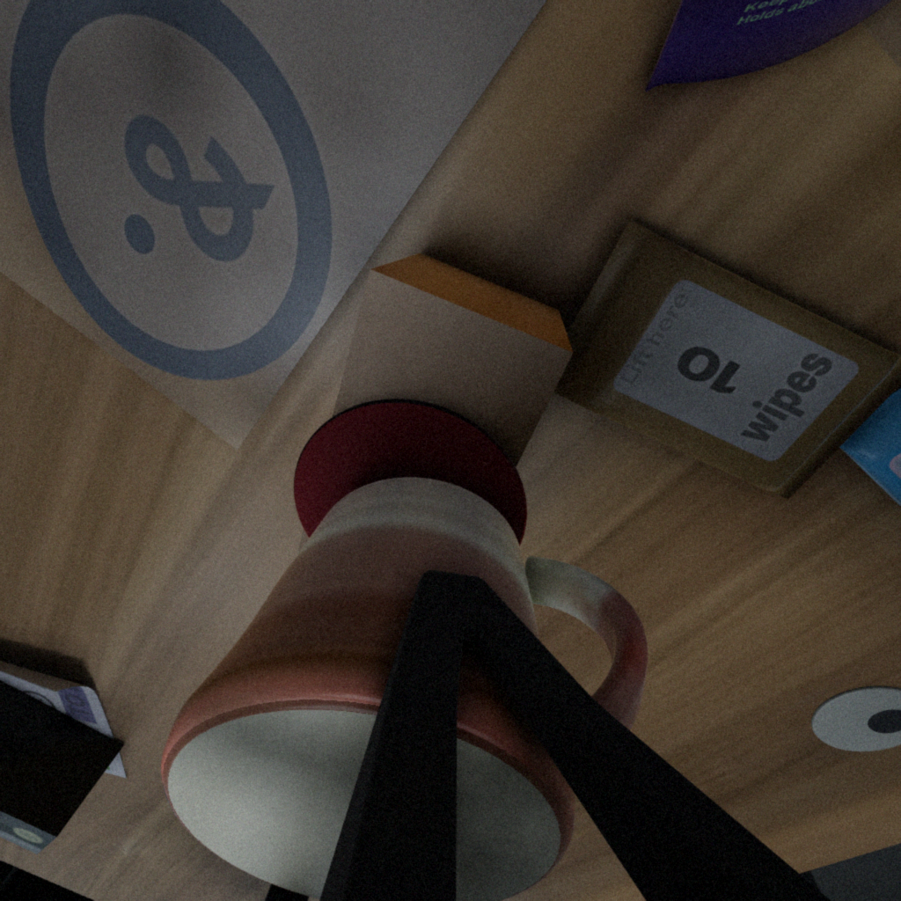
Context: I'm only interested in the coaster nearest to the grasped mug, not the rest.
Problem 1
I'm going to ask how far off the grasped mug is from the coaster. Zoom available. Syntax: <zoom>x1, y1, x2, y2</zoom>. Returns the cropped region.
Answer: <zoom>170, 230, 590, 650</zoom>
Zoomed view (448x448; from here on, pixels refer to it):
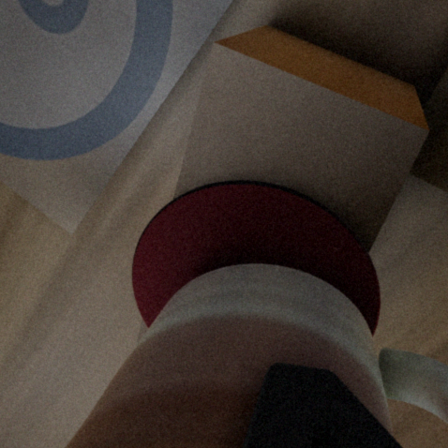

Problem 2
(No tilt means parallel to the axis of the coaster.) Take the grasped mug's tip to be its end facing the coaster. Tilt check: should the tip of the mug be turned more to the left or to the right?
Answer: right

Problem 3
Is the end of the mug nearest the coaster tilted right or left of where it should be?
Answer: left

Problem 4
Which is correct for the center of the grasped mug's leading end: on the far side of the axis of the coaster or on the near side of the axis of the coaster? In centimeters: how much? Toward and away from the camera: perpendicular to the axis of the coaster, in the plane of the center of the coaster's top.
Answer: 0.9 cm to the far side

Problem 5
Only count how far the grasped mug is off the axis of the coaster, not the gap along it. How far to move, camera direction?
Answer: 9 mm toward the camera.

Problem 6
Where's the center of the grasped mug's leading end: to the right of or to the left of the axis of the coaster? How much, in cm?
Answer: 1.0 cm right

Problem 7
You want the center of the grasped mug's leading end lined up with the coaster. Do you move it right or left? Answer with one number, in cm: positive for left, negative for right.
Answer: 1.0

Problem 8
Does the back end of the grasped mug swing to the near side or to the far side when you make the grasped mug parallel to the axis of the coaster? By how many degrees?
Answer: 0.1° to the near side

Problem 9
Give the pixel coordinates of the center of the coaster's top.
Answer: (252, 301)

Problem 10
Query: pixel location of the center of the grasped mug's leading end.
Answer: (265, 353)

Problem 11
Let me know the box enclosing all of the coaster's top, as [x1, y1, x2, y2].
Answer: [131, 182, 380, 395]

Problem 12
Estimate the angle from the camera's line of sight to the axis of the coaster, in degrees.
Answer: 37.0

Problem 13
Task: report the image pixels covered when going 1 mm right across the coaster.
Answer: 2.8

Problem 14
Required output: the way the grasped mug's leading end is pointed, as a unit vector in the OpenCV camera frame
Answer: [0.08, -0.47, 0.88]

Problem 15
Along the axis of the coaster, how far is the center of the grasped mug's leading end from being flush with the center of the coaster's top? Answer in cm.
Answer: 1.3 cm

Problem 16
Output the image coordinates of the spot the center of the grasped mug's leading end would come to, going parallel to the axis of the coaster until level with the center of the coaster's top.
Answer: (272, 329)

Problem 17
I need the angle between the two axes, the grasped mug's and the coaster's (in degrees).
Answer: 3.0
